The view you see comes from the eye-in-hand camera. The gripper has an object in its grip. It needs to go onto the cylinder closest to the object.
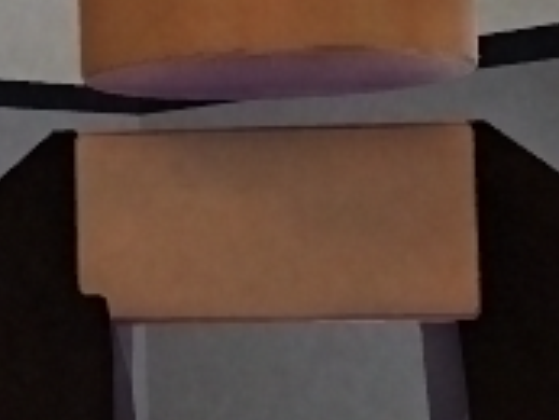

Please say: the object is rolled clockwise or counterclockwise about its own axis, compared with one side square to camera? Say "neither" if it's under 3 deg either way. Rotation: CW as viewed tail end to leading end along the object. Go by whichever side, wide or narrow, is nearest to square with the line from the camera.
neither
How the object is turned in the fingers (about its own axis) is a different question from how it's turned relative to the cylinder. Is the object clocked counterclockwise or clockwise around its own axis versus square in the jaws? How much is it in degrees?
Counterclockwise, 2 deg
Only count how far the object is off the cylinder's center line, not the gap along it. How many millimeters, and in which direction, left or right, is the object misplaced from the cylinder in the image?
0.6 mm, left
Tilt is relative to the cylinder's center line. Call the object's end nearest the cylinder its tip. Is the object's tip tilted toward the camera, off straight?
No.
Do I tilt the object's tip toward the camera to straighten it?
Yes.
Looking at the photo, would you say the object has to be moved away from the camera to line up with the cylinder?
No
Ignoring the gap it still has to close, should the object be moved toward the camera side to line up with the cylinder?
Yes
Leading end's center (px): (271, 146)
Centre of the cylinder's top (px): (277, 80)
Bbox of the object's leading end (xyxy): [72, 117, 473, 168]
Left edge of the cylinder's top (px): (80, 87)
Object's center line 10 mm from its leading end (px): (275, 265)
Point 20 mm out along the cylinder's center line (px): (287, 355)
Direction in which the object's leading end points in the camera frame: [-0.01, -0.99, 0.17]
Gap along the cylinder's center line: 3.7 mm
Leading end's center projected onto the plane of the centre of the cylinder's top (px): (269, 102)
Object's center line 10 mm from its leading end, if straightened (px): (276, 265)
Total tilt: 3 deg
